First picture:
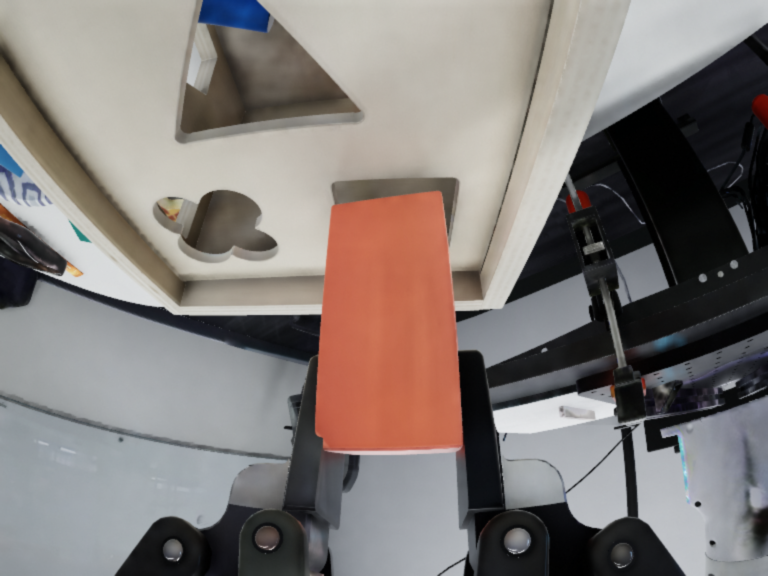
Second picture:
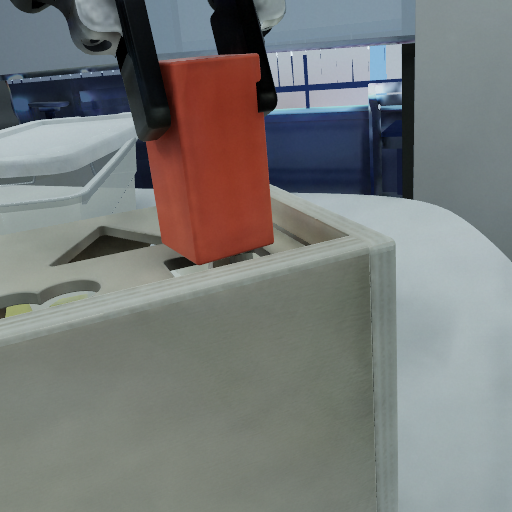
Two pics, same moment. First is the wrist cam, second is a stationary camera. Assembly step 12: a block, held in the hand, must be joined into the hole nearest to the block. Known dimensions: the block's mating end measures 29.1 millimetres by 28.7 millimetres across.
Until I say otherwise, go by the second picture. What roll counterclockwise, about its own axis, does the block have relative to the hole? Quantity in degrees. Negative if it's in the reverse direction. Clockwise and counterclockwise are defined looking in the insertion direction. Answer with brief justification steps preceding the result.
Across its leading end, its midline runs from (178, 254) to (252, 234)
Matched to the hole, that would run from (176, 253) to (255, 235)
So it's rolled about 9° counterclockwise
So: +9
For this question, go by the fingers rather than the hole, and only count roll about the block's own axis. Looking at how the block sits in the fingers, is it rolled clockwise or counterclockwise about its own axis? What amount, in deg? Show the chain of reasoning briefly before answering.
Across its leading end, its midline runs from (178, 254) to (252, 234)
Square in the fingers, that would run from (176, 253) to (254, 235)
So it's rolled about 7° counterclockwise
So: 7° counterclockwise
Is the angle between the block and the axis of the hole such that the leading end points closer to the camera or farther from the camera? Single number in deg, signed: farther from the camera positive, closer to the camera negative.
0
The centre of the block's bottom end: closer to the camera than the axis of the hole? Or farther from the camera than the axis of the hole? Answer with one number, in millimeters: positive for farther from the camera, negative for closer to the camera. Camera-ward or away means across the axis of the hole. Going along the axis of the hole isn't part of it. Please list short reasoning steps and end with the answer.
The second picture: leading end at (216, 244), hole at (224, 265)
The first picture: leading end at (395, 228), hole at (396, 219)
Let g be the gap along the axis, d the offset away from the second picture's camera, and s the offset to the right in the second picture
s ≈ -1.7 mm
In the second picture it looks 7.4 mm out along the axis: 0.93 g + 0.36 d = 7.4
In the first picture it looks 2.5 mm out along the axis: 0.79 g - 0.59 d + 0.17 s = 2.5
Solving: g = 6.4 mm, d = 3.9 mm
So: +3.9
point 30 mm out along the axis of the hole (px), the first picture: (398, 310)
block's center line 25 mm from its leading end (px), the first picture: (397, 309)
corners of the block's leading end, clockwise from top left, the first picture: (330, 203), (441, 187), (449, 249), (359, 259)
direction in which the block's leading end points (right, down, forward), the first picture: [-0.01, -0.89, 0.45]
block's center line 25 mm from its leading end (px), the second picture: (208, 172)
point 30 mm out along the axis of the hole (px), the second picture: (213, 178)
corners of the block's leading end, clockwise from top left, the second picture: (161, 244), (232, 225), (275, 244), (198, 267)
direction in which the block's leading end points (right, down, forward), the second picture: [0.08, 0.93, 0.36]
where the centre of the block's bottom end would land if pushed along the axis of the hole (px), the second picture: (219, 261)
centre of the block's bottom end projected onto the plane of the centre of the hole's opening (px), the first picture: (394, 210)
